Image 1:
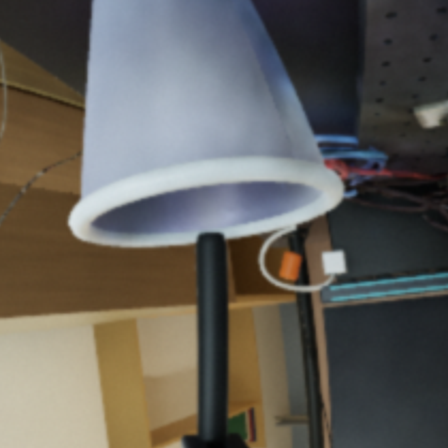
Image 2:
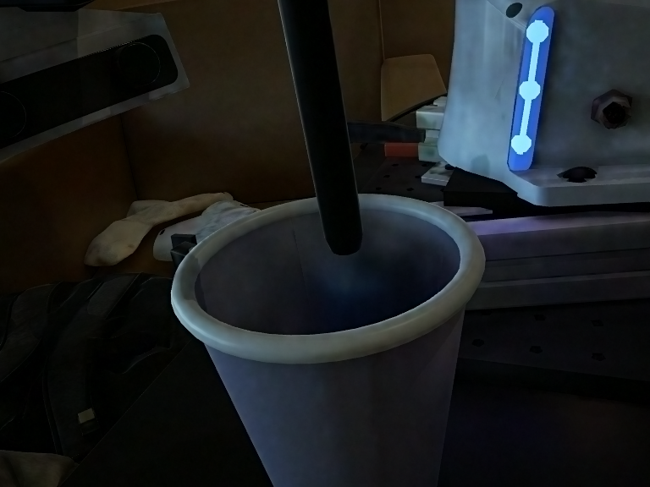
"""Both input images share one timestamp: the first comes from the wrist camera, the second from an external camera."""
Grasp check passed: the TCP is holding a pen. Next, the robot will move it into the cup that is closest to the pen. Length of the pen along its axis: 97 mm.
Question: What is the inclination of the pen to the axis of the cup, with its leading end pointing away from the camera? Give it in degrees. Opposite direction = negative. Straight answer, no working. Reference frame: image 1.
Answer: -2

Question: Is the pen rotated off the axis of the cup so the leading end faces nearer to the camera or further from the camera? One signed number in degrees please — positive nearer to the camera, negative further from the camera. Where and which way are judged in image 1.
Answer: 2

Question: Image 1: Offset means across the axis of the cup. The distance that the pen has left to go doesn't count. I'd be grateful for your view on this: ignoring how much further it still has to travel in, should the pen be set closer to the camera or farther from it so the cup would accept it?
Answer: closer

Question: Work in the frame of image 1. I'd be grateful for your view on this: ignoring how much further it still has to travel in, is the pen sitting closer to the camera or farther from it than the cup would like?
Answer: farther

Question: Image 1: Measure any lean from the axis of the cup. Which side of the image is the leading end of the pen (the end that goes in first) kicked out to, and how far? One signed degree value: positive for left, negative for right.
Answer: -6°

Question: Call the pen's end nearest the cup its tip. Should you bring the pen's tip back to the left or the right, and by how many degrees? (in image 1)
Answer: The left, 6°
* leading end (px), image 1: (210, 234)
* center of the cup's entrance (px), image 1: (208, 220)
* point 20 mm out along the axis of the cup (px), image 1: (217, 281)
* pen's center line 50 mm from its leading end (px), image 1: (212, 381)
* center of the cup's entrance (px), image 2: (324, 251)
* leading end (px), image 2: (346, 246)
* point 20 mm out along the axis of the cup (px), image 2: (314, 187)
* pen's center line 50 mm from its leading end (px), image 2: (315, 69)
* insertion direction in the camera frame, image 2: [0.13, 0.88, 0.45]
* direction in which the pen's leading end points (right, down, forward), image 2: [0.16, 0.83, 0.54]
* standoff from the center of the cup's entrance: 3.2 mm
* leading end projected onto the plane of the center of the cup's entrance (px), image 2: (347, 256)
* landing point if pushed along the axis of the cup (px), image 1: (209, 224)
